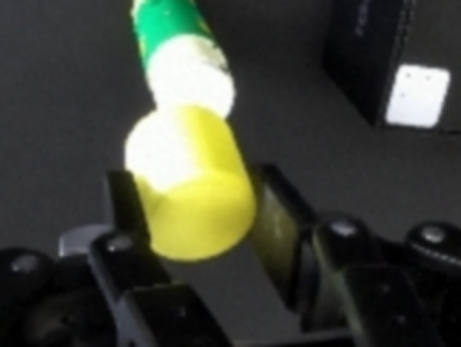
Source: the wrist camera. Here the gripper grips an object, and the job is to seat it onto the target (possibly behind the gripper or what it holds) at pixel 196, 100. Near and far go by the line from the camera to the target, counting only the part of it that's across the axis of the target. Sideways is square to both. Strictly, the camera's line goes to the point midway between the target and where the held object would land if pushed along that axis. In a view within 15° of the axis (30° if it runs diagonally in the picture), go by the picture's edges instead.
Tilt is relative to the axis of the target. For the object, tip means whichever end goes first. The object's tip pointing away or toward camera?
toward
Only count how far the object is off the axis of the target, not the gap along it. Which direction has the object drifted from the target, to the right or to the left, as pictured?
It has drifted to the left.
